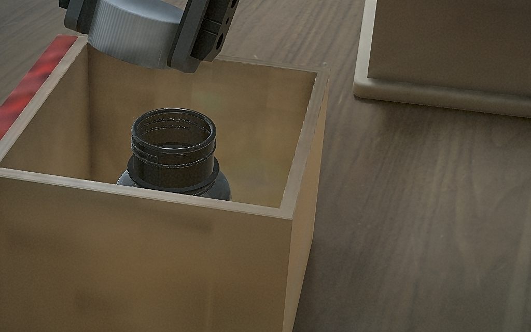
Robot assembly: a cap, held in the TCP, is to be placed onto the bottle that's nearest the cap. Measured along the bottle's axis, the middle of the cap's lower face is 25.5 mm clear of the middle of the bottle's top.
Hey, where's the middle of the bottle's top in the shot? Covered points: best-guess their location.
(174,127)
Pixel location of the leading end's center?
(134,51)
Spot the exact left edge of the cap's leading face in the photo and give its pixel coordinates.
(87,38)
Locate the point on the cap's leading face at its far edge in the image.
(132,39)
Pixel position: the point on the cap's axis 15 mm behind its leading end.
(145,14)
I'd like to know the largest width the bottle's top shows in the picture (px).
85 px
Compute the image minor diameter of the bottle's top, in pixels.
43 px
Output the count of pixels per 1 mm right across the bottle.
2.6
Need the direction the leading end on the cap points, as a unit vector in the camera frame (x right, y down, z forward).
[-0.30, 0.90, 0.31]
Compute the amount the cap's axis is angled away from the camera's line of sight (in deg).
76°
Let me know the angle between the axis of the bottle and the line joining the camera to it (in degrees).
59°
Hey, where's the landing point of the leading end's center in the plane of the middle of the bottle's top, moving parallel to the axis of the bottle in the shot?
(135,110)
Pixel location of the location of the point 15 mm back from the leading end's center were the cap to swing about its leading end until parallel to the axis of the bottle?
(134,15)
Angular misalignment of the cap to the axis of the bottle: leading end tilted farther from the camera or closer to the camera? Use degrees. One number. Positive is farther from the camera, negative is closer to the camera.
-12
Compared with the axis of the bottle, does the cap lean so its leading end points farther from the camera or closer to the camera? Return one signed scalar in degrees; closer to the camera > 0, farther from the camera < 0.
12
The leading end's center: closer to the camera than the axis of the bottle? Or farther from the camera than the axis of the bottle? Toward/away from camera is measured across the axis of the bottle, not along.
farther
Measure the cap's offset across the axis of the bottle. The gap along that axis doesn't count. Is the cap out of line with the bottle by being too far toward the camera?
No
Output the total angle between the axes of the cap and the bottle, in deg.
19°
